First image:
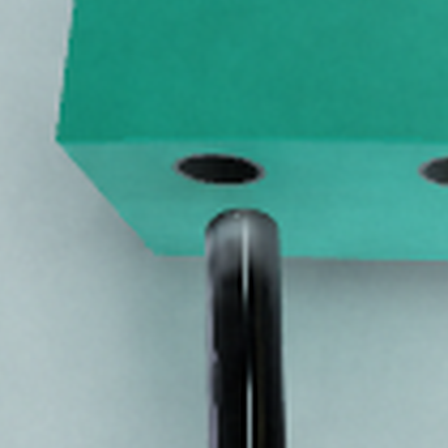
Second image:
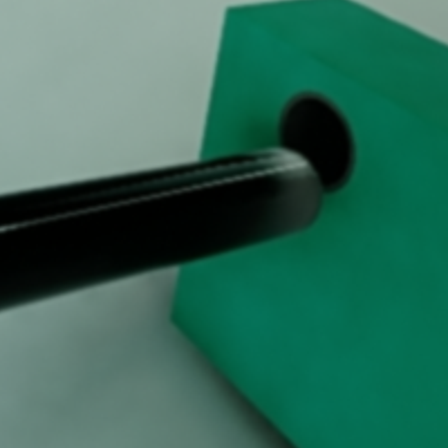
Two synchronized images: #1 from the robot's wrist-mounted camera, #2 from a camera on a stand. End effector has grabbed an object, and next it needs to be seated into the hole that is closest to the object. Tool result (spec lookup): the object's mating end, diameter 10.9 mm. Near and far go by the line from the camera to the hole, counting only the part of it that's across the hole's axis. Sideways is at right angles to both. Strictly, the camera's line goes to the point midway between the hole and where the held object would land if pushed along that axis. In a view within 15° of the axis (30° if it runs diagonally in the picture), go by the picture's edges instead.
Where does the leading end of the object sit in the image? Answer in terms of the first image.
(241, 220)
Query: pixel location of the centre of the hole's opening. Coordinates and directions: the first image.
(219, 170)
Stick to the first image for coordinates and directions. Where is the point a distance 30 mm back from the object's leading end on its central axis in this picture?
(245, 414)
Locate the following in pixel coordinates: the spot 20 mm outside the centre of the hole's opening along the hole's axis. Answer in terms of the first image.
(208, 302)
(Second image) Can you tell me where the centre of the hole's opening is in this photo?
(315, 141)
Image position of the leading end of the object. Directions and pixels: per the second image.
(293, 188)
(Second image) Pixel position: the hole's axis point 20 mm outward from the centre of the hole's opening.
(205, 168)
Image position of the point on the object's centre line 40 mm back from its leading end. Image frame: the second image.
(71, 236)
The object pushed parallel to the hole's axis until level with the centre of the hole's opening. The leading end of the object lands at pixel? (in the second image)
(326, 179)
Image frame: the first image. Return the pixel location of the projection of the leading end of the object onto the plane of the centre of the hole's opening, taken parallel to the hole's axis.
(245, 179)
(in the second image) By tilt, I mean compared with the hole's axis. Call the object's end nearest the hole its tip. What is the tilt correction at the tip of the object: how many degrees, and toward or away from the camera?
10° toward the camera
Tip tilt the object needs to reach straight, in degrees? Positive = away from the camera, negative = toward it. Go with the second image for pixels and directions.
-10°
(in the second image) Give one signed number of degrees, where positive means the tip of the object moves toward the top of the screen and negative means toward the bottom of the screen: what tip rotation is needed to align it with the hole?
2
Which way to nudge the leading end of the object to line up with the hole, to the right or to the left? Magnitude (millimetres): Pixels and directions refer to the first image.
left, 3.9 mm
